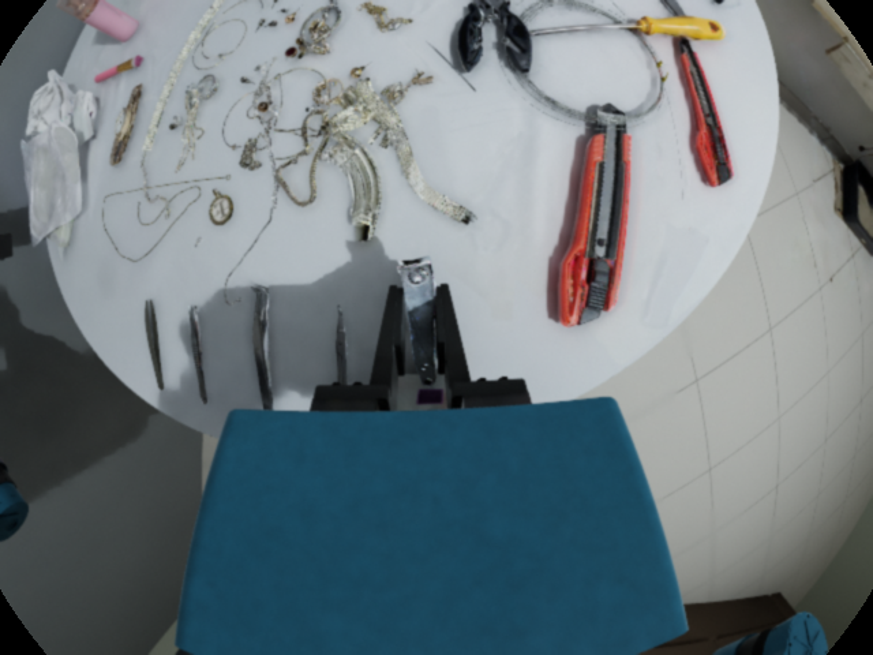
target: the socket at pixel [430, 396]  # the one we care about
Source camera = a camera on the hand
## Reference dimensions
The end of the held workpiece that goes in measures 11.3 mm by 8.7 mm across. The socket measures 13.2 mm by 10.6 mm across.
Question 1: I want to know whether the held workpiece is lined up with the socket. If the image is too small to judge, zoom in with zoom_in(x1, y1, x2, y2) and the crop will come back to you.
zoom_in(330, 320, 470, 460)
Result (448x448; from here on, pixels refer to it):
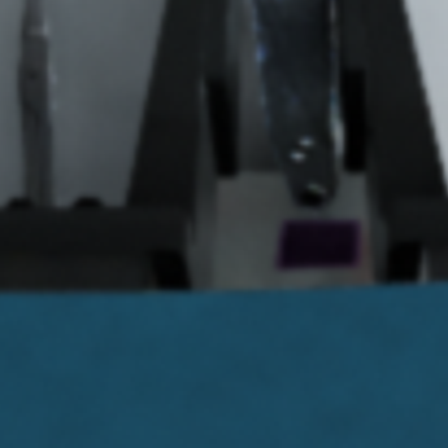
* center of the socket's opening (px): [319, 244]
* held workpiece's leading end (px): [312, 202]
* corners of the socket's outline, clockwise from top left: [285, 222], [357, 223], [354, 267], [280, 266]
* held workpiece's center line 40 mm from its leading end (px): [295, 13]
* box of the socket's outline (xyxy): [280, 222, 357, 267]
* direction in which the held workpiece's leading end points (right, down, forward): [0.06, 0.87, 0.49]
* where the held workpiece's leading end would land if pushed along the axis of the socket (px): [313, 206]
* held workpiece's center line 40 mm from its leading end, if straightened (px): [293, 30]
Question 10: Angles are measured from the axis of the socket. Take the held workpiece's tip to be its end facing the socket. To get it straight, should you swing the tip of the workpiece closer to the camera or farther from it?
farther
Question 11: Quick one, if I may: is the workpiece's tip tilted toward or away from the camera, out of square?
Toward
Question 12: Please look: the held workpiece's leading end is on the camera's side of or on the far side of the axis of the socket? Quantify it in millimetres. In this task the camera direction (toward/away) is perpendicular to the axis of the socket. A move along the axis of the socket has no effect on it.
far side, 9.6 mm
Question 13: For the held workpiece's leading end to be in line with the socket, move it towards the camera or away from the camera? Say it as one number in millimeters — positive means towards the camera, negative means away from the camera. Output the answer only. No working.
+9.6
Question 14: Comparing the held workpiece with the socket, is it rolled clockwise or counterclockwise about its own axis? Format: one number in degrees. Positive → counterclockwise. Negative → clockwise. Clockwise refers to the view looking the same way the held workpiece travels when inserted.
+6
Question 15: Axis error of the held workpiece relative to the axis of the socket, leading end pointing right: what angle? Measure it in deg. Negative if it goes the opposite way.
-1
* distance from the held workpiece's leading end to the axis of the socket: 9.6 mm
